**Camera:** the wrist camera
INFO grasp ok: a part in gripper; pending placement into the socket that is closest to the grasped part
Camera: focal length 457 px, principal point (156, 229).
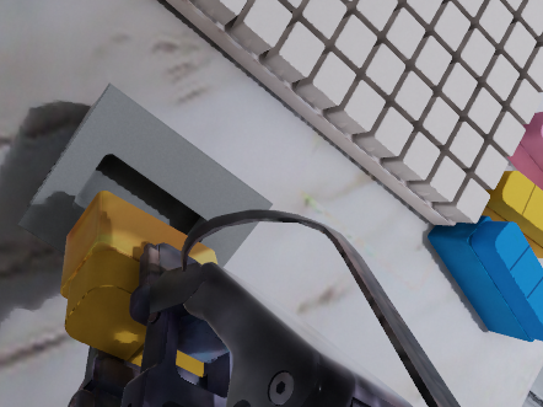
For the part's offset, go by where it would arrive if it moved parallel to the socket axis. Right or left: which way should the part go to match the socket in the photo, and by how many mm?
Right, 2 mm
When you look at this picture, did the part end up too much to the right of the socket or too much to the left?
left
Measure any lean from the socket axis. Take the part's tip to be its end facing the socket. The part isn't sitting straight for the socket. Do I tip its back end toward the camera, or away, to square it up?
Toward
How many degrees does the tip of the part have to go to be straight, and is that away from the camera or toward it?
18°, away from the camera
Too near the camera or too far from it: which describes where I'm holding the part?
Too far from it.
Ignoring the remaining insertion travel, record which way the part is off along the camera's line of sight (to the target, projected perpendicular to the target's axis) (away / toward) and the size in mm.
Away, 8 mm
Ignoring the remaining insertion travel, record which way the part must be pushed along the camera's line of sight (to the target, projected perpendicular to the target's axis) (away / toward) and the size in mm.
Toward, 8 mm
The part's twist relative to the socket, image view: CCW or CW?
CCW
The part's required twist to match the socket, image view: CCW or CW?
CW
